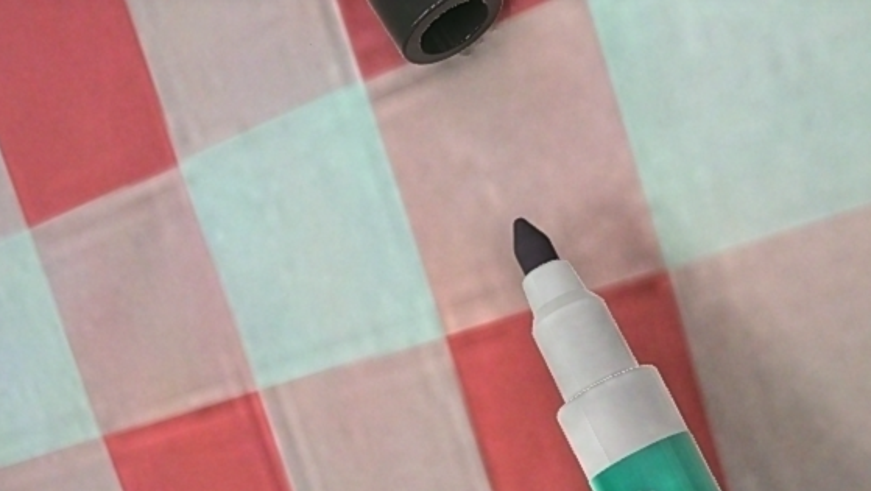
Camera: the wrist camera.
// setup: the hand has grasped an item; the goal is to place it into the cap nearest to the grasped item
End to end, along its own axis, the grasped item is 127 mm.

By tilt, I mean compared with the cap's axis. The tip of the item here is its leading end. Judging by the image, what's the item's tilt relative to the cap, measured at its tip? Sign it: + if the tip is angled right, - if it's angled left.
7°
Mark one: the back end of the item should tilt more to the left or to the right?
right
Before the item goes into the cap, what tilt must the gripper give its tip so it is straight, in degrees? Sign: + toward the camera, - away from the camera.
+5°
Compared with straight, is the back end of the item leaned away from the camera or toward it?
Toward the camera
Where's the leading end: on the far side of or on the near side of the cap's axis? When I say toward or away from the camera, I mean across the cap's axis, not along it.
Near side
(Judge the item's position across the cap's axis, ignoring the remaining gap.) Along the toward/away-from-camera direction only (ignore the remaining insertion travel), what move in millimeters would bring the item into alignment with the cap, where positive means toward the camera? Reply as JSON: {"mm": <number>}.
{"mm": -5.3}
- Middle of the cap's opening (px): (454, 27)
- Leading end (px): (517, 219)
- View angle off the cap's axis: 66°
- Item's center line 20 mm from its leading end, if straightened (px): (601, 342)
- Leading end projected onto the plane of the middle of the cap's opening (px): (398, 44)
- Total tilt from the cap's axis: 8°
